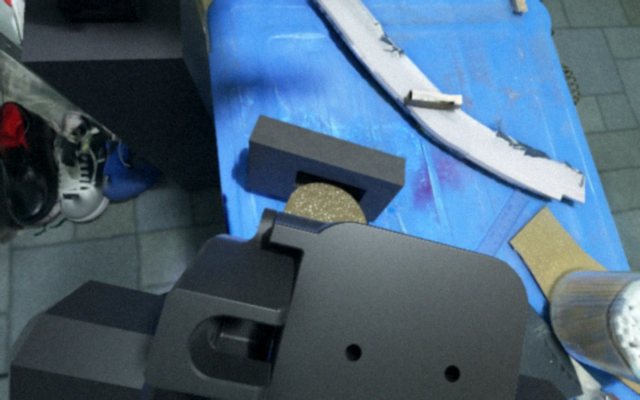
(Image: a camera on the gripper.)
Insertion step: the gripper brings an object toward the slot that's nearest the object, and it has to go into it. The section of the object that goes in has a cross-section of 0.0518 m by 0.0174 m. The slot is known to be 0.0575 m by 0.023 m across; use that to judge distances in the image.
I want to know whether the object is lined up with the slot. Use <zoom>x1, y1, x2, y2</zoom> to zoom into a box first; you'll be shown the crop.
<zoom>260, 120, 410, 270</zoom>
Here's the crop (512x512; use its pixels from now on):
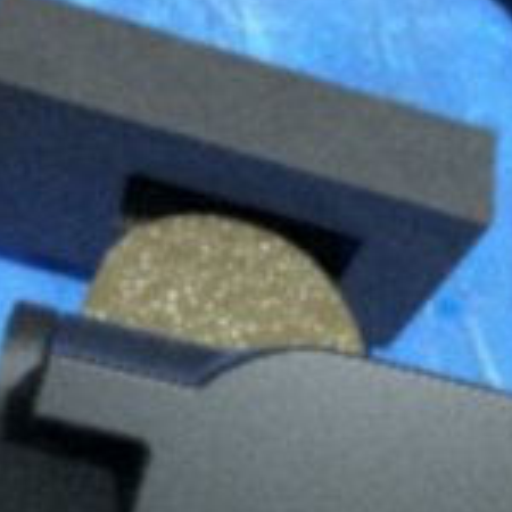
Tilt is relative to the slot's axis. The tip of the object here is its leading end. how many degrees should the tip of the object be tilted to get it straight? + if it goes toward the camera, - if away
+4°
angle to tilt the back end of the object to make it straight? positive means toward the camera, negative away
-4°
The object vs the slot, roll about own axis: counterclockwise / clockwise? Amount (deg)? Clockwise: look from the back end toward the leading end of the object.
0 degrees
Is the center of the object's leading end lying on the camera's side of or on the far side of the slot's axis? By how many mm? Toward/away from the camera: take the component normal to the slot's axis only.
camera's side, 1.6 mm
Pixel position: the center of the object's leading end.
[234, 241]
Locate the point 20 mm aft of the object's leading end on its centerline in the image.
[220, 310]
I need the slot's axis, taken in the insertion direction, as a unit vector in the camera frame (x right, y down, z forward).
[0.18, -0.82, 0.54]
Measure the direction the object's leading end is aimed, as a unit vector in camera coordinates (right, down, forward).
[0.17, -0.78, 0.60]
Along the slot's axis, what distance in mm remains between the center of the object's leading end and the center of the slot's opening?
3.9 mm
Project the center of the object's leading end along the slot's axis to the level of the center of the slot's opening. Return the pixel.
[236, 228]
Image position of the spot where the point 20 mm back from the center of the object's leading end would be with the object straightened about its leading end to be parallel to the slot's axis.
[219, 313]
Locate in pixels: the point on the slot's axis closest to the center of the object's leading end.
[233, 245]
